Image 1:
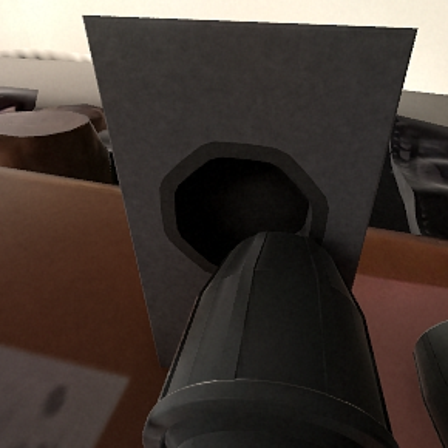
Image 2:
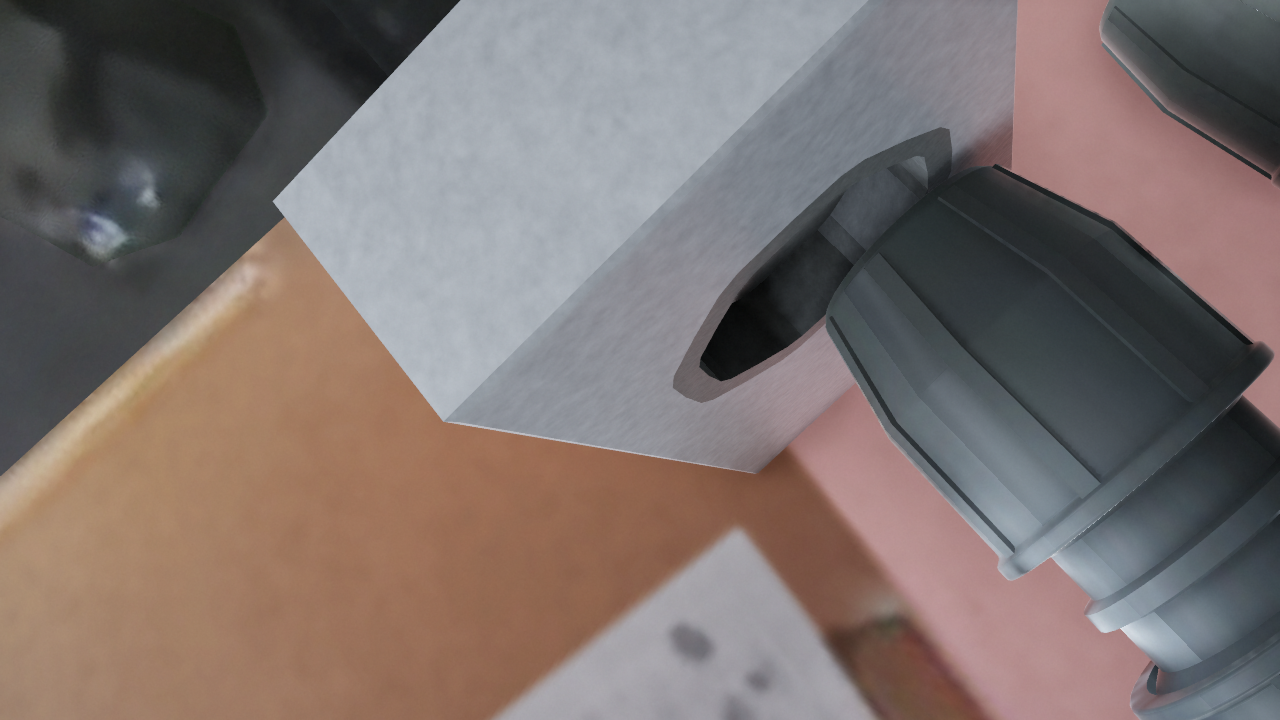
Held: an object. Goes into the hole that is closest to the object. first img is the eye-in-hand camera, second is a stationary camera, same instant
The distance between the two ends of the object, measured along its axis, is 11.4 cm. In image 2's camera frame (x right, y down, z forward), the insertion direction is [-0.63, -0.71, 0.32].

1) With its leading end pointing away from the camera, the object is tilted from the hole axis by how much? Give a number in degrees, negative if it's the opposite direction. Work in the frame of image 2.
-1

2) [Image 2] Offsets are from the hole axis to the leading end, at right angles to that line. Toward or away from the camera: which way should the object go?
Toward the camera

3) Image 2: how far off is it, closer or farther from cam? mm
farther, 18 mm

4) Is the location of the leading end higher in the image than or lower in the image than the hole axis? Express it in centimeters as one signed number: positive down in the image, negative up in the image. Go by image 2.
-1.2

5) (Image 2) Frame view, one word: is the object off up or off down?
up

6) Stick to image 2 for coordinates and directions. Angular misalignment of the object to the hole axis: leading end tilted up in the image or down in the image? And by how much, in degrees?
0 degrees
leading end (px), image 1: [280, 271]
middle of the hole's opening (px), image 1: [241, 220]
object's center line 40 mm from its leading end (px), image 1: [270, 427]
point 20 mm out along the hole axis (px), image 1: [227, 271]
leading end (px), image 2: [903, 247]
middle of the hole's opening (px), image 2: [816, 275]
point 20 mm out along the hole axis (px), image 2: [918, 378]
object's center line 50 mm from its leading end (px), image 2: [1159, 493]
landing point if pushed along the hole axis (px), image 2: [897, 240]
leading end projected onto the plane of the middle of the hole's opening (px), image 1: [280, 267]
